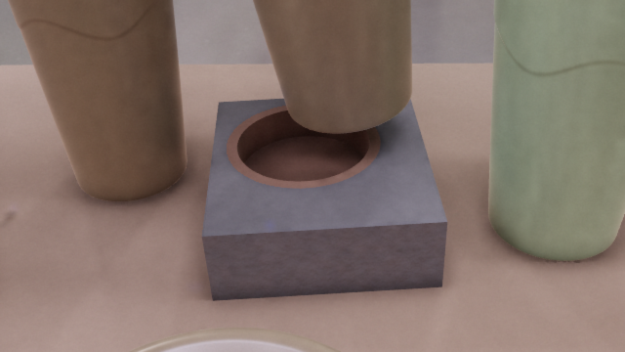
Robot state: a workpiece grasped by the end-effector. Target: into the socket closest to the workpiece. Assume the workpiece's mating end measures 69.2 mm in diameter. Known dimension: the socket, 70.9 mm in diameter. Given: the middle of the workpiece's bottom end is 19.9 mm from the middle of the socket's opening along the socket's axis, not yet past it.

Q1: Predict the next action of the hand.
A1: Tilt the workpiece's back end 7° right and 2° to the far side, pivoting on its bottom. Move the workpiece 25.5 mm left and 10.0 mm to the near side. Then push it straight in.
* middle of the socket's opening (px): [303, 142]
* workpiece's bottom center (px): [349, 98]
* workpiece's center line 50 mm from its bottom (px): [335, 12]
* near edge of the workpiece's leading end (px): [352, 134]
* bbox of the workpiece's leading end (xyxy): [288, 66, 411, 135]
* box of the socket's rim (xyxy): [237, 108, 369, 181]
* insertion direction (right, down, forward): [0.04, 0.81, 0.58]
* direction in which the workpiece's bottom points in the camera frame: [0.17, 0.78, 0.61]
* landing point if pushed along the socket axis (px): [349, 130]
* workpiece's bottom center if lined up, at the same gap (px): [301, 110]
